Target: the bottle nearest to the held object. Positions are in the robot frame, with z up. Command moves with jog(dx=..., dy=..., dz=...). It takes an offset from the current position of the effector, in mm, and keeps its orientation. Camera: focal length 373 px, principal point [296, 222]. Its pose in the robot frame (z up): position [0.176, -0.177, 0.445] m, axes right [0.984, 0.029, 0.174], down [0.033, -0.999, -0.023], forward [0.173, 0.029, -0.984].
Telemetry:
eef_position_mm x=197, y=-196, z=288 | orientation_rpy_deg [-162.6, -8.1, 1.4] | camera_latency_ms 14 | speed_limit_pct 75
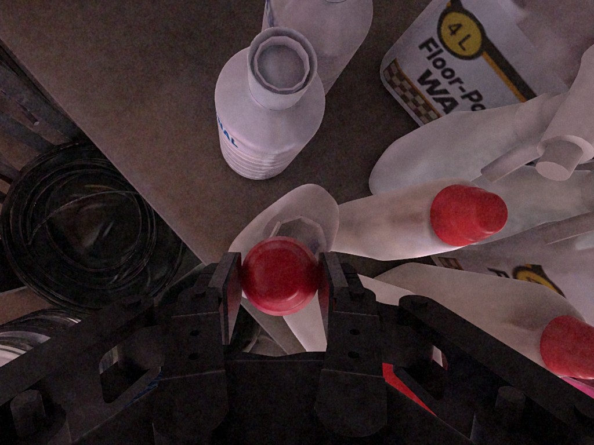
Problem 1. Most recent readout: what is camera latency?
14 ms

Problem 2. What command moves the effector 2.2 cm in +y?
jog(dx=0, dy=22, dz=0)
